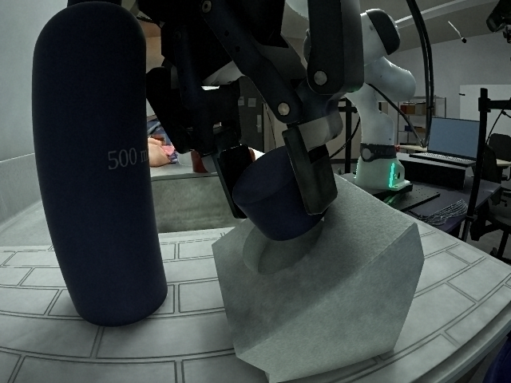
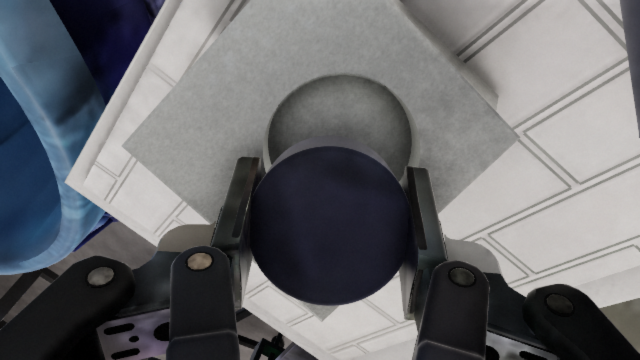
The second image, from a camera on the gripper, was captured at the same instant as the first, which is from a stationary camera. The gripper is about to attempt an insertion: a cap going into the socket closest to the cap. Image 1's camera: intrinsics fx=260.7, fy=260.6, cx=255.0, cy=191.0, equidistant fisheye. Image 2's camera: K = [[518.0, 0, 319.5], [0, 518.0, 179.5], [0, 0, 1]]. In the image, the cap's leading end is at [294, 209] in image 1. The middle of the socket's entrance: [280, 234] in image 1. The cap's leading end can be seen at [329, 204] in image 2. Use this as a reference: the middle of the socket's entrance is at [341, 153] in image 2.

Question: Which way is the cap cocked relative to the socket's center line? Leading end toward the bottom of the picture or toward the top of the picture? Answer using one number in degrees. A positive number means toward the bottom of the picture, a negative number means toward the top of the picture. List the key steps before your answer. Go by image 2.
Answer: Leading end at [329, 204]
20 mm back along its center line: [329, 221]
If it were straight, that would be at [330, 225]
The difference has a component of 3.8 px toward the top of the picture
At about 3.54 px/mm, that's 3.8 / 3.54 = 1.1 mm
Its tail end leans asin(1.1 / 20) = 3° that way, so its leading end points toward the bottom of the picture
So: 3
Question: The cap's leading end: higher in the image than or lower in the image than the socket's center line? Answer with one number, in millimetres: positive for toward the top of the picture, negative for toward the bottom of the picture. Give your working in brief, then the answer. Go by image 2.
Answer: Leading end at [329, 204], socket at [341, 153]
Gap along the axis ≈ 1.5 mm
Pushed straight in, it lands at [329, 202]
Its miss has a component of 49.2 px toward the bottom of the picture
Scale that way ≈ 3.18 px/mm
Offset = 49.2 / 3.18 = 15.5 mm
So: -15.5
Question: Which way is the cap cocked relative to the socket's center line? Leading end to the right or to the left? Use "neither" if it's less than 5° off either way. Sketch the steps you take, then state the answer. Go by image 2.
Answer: Leading end at [329, 204]
20 mm back along its center line: [329, 221]
If it were straight, that would be at [330, 225]
The difference has a component of 1.5 px to the left
At about 3.73 px/mm, that's 1.5 / 3.73 = 0.4 mm
Its tail end leans asin(0.4 / 20) = 1° that way, so its leading end points to the right
So: neither
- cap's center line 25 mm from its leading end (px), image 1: [269, 175]
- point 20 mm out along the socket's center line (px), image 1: [259, 206]
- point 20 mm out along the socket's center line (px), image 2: [344, 168]
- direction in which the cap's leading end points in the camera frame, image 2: [0.02, -0.19, 0.98]
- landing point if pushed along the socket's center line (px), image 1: [296, 211]
